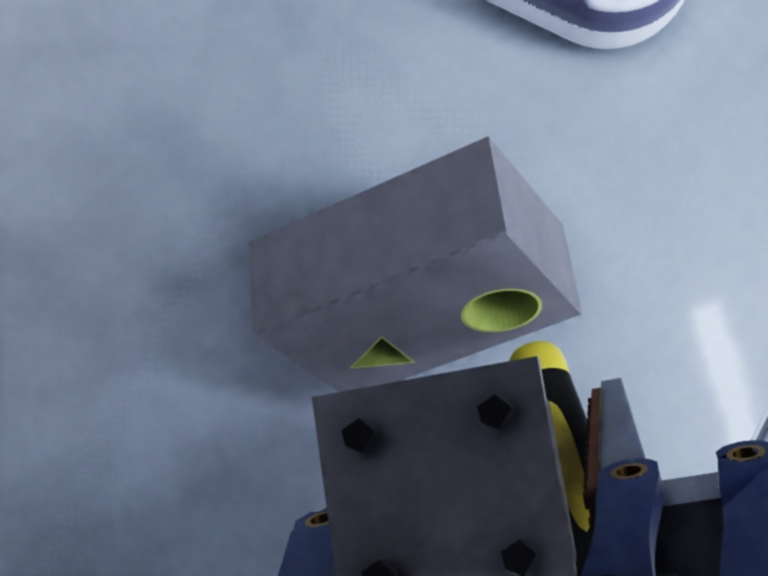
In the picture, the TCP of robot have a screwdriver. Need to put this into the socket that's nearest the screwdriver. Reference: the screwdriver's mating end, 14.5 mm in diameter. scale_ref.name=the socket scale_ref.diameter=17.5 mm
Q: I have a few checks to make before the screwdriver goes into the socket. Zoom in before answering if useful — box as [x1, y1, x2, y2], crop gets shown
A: [380, 190, 720, 530]
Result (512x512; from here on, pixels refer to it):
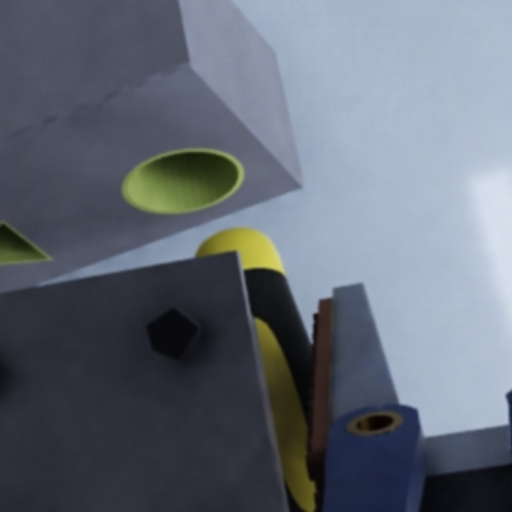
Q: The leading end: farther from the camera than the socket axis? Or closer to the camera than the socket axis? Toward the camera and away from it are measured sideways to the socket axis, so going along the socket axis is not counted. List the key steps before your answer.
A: Leading end at (229, 240), socket at (182, 182)
Gap along the axis ≈ 9.1 mm
Pushed straight in, it lands at (219, 190)
Its miss has a component of 14.8 px farther from the camera
Scale that way ≈ 3.22 px/mm
Offset = 14.8 / 3.22 = 4.6 mm
Answer: farther
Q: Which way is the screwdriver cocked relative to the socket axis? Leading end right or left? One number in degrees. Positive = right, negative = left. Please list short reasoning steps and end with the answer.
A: Leading end at (229, 240)
30 mm back along its center line: (277, 413)
If it were straight, that would be at (263, 417)
The difference has a component of 14.8 px right
At about 6.89 px/mm, that's 14.8 / 6.89 = 2.1 mm
Its tail end leans asin(2.1 / 30) = 4° that way, so its leading end points left
Answer: -4
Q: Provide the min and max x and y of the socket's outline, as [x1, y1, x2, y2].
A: [127, 151, 238, 211]
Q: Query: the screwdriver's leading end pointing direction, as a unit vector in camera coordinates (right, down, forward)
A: [-0.16, -0.81, 0.56]
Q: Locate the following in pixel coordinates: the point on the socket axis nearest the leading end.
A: (191, 232)
